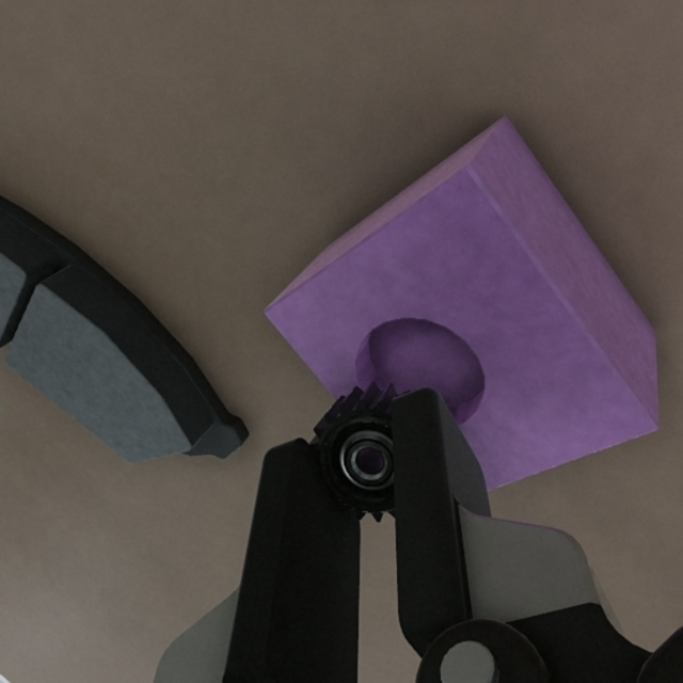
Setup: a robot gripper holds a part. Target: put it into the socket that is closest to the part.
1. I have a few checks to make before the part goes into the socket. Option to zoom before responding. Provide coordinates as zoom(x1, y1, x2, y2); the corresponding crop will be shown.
zoom(250, 200, 610, 560)
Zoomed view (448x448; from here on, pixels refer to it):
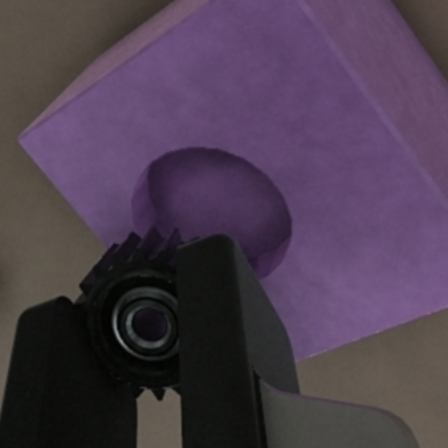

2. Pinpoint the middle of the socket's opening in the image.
[208, 220]

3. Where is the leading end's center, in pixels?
[164, 295]

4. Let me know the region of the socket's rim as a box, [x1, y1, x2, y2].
[131, 147, 291, 287]

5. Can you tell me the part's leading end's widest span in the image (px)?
148

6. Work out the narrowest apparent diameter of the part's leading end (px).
135

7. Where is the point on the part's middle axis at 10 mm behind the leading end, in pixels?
[150, 323]

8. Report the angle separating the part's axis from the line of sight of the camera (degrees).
23

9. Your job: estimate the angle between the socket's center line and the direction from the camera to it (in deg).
36

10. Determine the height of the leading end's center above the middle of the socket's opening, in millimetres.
5.2

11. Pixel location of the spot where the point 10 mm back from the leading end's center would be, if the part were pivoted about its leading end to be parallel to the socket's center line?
[140, 343]

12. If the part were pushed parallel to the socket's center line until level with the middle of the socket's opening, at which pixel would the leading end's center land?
[175, 273]

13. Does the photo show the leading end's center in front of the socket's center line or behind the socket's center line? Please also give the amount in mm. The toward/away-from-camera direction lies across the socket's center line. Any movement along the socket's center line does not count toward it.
10.9 mm behind

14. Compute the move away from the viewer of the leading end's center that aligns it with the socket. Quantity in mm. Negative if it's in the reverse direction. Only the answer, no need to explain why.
-10.9

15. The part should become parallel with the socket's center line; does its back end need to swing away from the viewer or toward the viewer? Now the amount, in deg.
19° away

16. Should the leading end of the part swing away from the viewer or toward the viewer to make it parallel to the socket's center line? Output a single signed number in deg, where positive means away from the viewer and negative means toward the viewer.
-19

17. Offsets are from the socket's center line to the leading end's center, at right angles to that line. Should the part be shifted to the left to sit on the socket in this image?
No

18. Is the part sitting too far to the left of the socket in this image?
Yes
